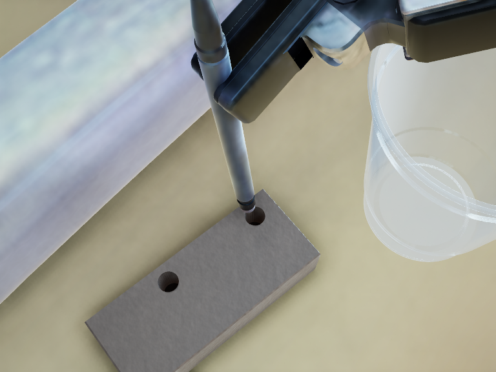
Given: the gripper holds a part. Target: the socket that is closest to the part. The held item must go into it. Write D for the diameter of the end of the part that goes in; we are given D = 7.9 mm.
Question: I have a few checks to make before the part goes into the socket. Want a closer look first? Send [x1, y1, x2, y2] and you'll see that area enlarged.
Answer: [190, 150, 290, 250]
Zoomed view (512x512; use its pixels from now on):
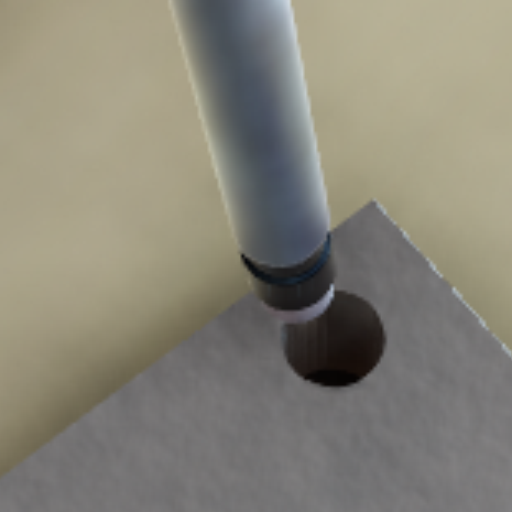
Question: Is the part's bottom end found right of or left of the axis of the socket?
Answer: left
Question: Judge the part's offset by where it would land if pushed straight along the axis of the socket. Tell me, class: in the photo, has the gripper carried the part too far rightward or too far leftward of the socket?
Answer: It has carried it too far leftward.
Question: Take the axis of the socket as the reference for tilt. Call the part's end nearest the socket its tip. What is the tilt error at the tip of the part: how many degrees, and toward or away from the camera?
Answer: 2° away from the camera
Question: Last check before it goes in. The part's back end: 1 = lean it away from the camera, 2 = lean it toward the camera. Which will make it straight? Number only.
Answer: 1
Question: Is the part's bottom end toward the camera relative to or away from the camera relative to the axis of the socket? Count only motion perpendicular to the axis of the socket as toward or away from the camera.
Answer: away
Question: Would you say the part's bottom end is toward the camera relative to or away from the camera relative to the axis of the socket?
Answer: away
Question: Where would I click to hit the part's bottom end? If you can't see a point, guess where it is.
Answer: (296, 289)
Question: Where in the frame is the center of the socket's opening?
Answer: (333, 338)
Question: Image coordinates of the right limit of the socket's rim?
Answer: (385, 338)
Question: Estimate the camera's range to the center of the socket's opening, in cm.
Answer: 26.6 cm
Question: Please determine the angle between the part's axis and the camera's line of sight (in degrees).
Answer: 19
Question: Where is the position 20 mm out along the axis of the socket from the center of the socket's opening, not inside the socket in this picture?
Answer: (335, 252)
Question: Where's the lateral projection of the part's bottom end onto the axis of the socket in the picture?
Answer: (333, 303)
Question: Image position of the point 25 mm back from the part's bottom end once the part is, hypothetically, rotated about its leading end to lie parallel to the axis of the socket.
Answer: (295, 172)
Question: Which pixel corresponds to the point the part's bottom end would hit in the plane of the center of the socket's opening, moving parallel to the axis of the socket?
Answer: (296, 324)
